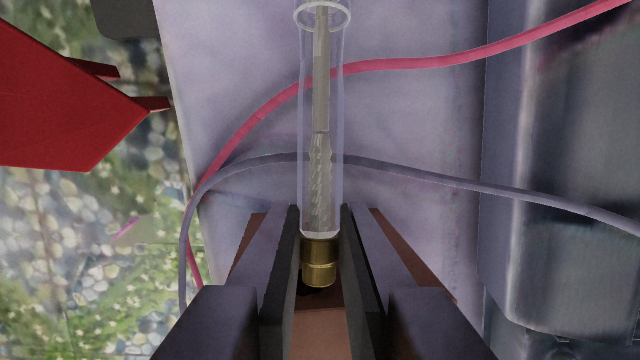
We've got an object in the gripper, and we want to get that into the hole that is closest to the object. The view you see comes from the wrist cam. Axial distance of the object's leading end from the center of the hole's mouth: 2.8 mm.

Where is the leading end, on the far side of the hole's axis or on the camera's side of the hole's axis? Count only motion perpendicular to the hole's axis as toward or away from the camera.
camera's side
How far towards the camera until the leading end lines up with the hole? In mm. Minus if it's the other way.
-5
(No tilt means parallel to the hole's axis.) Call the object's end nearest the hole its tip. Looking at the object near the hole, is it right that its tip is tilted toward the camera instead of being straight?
Yes
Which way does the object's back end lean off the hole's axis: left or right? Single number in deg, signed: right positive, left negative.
1.3
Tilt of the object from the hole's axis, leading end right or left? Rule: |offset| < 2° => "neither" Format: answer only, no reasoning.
neither
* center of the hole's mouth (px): (304, 280)
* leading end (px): (318, 282)
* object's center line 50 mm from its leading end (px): (320, 96)
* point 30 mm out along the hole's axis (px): (302, 182)
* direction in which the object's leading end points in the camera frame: [-0.01, 1.00, 0.07]
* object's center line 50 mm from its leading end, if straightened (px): (317, 90)
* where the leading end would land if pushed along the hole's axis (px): (318, 291)
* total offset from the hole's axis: 6 mm
